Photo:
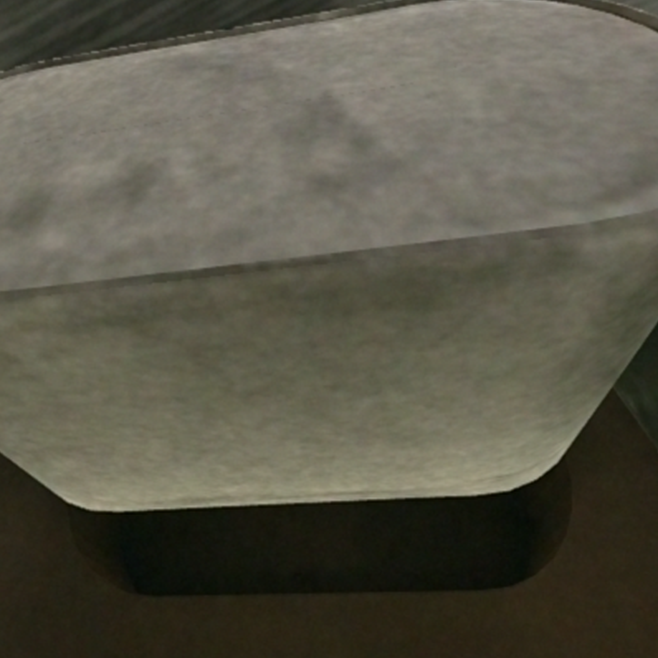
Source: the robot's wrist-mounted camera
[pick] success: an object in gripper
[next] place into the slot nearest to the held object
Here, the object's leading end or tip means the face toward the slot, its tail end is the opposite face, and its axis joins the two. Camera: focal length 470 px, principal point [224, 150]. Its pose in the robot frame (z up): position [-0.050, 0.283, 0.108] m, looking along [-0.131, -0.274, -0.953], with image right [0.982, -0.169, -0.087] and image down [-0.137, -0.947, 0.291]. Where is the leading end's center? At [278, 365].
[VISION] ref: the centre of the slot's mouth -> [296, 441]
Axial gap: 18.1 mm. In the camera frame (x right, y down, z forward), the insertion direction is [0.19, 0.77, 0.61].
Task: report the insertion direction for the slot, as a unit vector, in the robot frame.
[0.00, -0.93, -0.37]

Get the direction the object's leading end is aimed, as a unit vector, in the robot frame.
[0.00, -0.92, -0.38]

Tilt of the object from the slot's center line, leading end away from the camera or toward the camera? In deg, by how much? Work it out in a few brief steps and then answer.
Leading end at [278, 365]
30 mm back along its center line: [240, 219]
If it were straight, that would be at [241, 217]
The difference has a component of 1.6 px toward the camera
At about 7.36 px/mm, that's 1.6 / 7.36 = 0.2 mm
Its tail end leans asin(0.2 / 30) = 0° that way
Answer: 0 degrees

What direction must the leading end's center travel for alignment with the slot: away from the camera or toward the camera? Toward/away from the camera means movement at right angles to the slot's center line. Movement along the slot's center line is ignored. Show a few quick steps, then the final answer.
Leading end at [278, 365], slot at [296, 441]
Gap along the axis ≈ 18.1 mm
Pushed straight in, it lands at [291, 419]
Its miss has a component of 22.0 px away from the camera
Scale that way ≈ 6.9 px/mm
Offset = 22.0 / 6.9 = 3.2 mm
Answer: toward

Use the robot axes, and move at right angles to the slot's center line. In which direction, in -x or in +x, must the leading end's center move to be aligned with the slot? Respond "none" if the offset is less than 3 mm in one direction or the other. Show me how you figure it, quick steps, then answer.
Move right ≈ 0.0 mm, along [0.99, 0.06, -0.15]
Move away from the camera ≈ -3.2 mm, along [-0.16, 0.37, -0.91]
x: 0.0 × 0.99 + -3.2 × -0.16 = 0.5 mm
Answer: none

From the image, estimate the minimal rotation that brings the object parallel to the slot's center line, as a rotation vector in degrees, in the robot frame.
[0, 0, 0]

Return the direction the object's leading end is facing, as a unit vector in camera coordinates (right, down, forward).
[0.19, 0.76, 0.62]
